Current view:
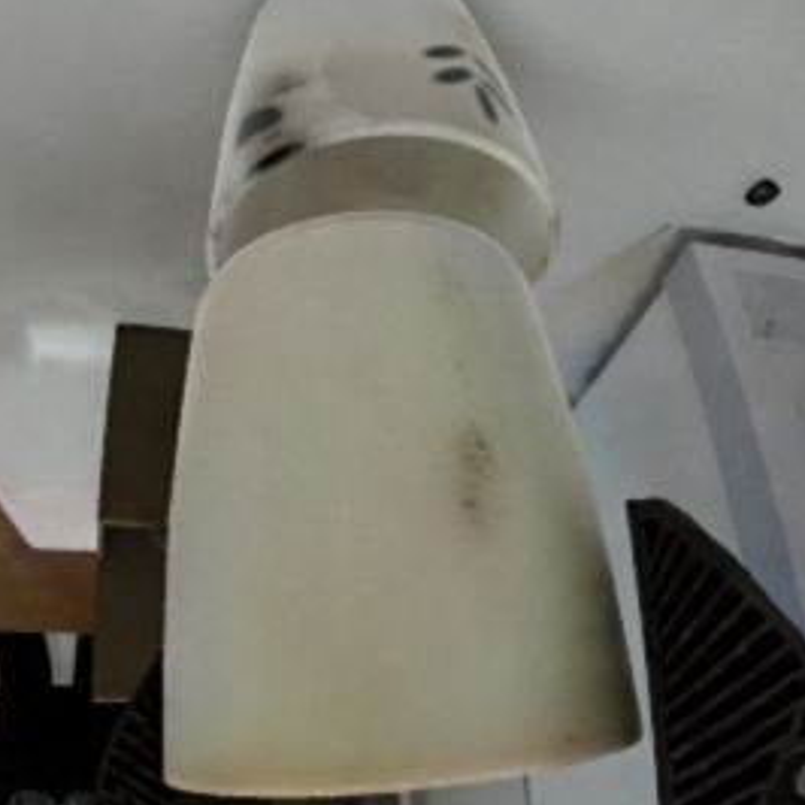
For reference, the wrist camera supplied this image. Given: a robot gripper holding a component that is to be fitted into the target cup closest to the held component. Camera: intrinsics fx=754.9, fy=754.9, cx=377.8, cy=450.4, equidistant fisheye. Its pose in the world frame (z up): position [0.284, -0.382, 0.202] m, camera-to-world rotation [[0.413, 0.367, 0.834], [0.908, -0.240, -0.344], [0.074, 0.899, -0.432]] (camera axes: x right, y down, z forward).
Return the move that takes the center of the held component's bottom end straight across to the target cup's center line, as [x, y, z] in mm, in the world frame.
[9.7, 2.4, 0.0]

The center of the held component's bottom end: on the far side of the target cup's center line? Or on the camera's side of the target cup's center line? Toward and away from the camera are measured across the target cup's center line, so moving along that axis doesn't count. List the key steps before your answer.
Leading end at x=362, y=303, target cup at x=385, y=263
Gap along the axis ≈ 17.2 mm
Pushed straight in, it lands at x=357, y=242
Its miss has a component of 23.5 px towards the camera
Scale that way ≈ 2.89 px/mm
Offset = 23.5 / 2.89 = 8.1 mm
Answer: Camera's side

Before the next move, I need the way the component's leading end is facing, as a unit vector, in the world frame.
[-0.09, 0.03, -1.00]

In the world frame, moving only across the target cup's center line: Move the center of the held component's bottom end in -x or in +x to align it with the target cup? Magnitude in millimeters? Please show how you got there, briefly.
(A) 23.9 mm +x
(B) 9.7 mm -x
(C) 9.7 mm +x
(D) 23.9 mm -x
Move right ≈ 5.8 mm, along [0.37, 0.93, 0.00]
Move away from the camera ≈ 8.1 mm, along [0.93, -0.37, 0.00]
x: 5.8 × 0.37 + 8.1 × 0.93 = 9.7 mm
Answer: C

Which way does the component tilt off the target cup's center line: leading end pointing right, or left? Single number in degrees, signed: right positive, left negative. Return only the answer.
0

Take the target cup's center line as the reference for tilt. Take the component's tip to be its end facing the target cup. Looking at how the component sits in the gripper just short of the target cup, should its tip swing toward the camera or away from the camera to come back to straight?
Its tip should swing 5° away from the camera.

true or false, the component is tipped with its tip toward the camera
true
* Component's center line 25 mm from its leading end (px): x=372, y=414
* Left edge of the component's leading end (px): x=208, y=321
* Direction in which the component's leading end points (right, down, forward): [-0.09, -0.93, 0.35]
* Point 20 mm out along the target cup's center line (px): x=393, y=334
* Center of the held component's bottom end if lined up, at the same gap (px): x=392, y=323
